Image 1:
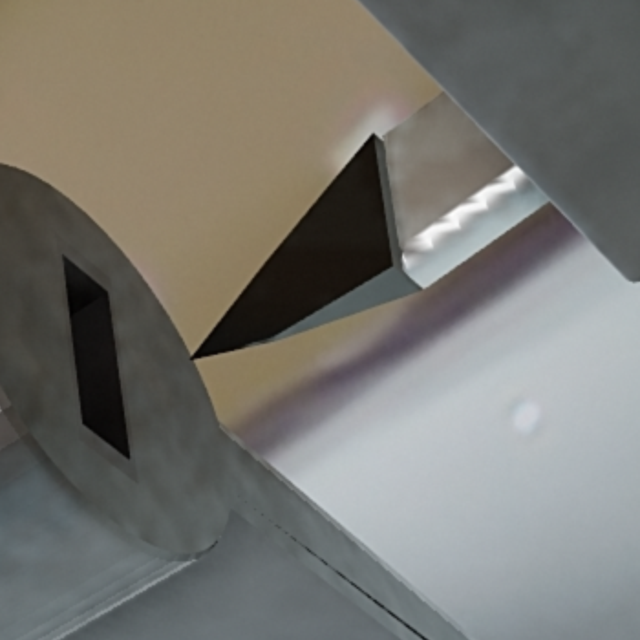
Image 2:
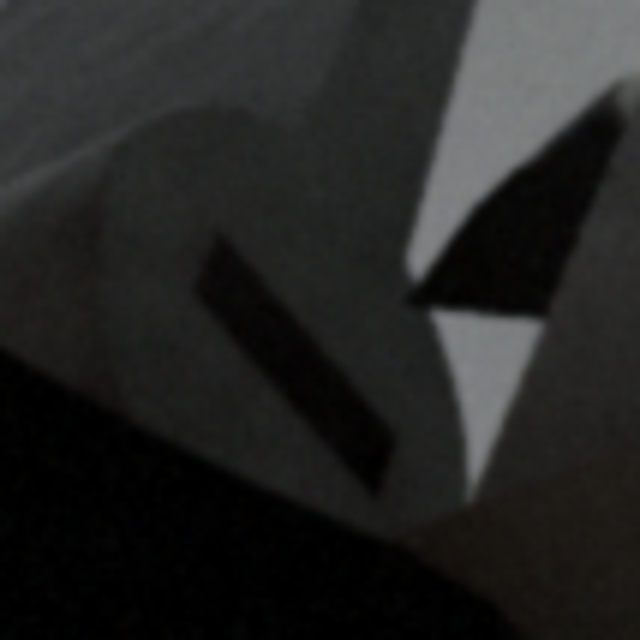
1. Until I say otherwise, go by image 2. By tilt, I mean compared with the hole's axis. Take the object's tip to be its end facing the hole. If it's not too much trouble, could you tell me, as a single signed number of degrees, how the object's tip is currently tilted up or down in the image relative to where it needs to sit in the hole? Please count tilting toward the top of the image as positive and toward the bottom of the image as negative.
+3°
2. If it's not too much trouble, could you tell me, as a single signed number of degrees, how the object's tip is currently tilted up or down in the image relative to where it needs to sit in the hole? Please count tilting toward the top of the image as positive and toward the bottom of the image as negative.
+3°
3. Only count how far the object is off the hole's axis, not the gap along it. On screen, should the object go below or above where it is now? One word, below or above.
below
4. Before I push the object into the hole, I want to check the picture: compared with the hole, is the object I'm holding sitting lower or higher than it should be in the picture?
higher
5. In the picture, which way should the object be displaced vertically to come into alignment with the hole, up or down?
Down
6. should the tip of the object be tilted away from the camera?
no
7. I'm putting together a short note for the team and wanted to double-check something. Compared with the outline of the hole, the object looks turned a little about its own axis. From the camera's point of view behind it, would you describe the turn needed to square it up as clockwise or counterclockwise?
Counterclockwise
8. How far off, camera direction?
3.6 mm too far from the camera.
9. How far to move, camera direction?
3.6 mm toward the camera.
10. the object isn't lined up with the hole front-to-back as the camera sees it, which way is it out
back, away from the camera
